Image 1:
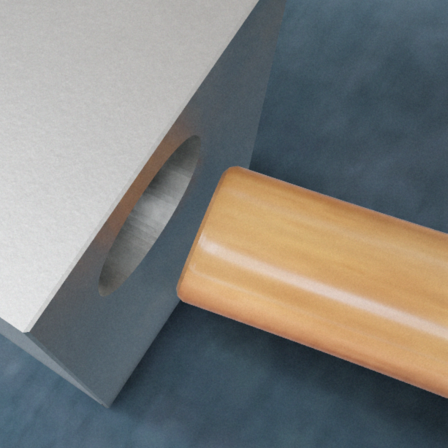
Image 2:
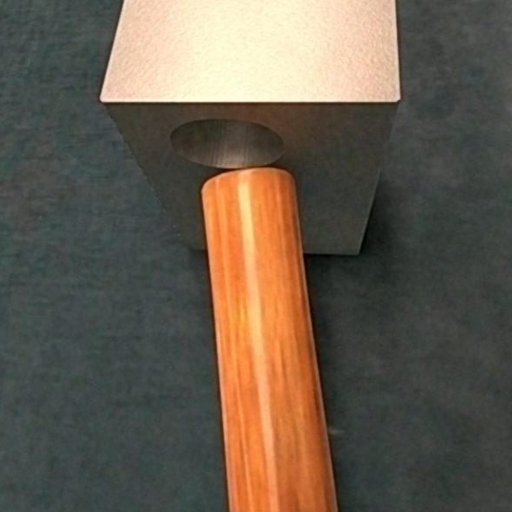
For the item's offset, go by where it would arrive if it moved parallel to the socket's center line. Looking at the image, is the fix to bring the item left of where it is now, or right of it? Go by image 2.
The fix is to bring it left.
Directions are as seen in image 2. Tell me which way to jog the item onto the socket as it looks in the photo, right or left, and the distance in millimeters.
Left, 7.2 millimeters
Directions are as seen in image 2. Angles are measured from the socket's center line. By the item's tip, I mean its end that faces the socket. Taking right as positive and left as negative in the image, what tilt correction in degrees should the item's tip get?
11°
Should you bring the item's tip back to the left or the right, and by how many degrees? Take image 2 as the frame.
The right, 11°
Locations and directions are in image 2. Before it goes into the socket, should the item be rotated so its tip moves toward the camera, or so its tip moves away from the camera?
It should be rotated so its tip moves away from the camera.
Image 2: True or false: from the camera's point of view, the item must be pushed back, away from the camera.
False
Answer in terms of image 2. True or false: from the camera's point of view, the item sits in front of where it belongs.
False
